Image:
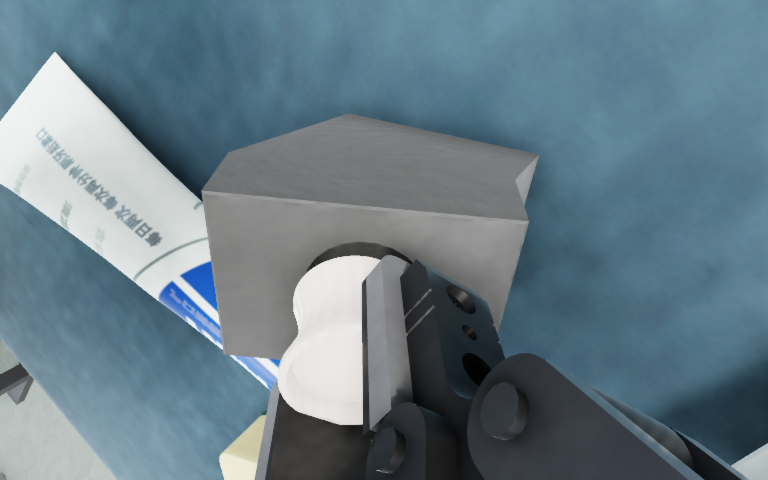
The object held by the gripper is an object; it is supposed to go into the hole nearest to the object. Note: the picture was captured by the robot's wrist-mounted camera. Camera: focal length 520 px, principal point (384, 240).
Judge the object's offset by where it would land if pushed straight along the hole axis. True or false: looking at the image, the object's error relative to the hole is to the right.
False

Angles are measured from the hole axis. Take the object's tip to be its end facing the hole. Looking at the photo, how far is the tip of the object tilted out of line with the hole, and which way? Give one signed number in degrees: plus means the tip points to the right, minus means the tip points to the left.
-9°

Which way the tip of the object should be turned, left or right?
It should be turned to the right.

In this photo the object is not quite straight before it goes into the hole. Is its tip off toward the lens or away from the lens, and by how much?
Toward the lens, 3°

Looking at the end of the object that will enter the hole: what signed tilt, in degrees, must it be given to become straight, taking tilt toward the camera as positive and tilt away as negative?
-3°
